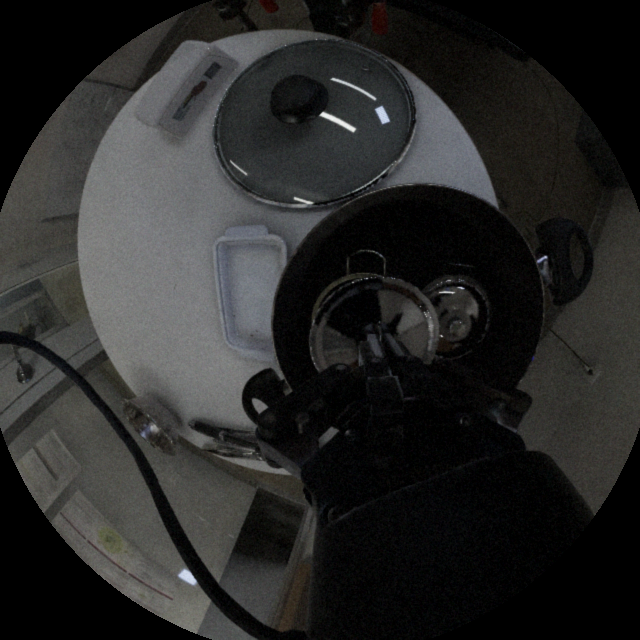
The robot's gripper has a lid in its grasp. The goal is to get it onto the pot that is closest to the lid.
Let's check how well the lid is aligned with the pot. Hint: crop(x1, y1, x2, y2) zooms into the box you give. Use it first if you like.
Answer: crop(280, 230, 490, 440)
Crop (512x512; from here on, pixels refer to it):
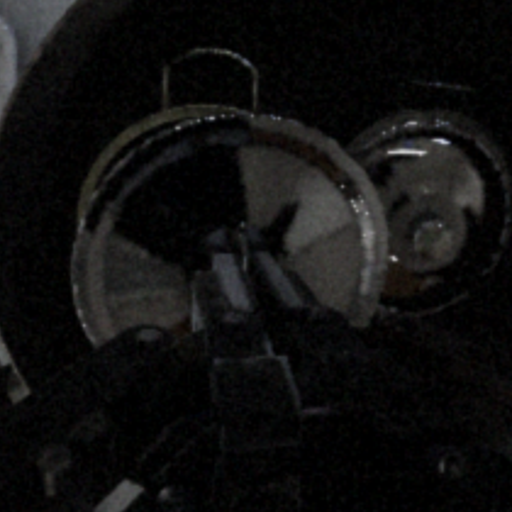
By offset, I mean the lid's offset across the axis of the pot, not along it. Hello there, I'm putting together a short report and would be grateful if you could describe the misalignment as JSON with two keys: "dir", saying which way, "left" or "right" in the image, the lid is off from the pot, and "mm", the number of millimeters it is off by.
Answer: {"dir": "right", "mm": 10.9}
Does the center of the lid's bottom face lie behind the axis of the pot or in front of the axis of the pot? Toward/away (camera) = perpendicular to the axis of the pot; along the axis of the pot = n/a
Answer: in front
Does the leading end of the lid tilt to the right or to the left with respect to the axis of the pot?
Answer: left
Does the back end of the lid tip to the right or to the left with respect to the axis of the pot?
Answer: right
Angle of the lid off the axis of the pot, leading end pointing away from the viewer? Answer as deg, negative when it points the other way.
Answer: 3
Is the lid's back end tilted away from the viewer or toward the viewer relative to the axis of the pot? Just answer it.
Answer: toward
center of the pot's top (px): (204, 233)
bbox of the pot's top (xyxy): [77, 104, 332, 339]
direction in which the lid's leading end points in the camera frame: [0.05, -0.34, 0.94]
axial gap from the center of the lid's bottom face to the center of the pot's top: 41.3 mm
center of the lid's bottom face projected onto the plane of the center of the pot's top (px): (232, 220)
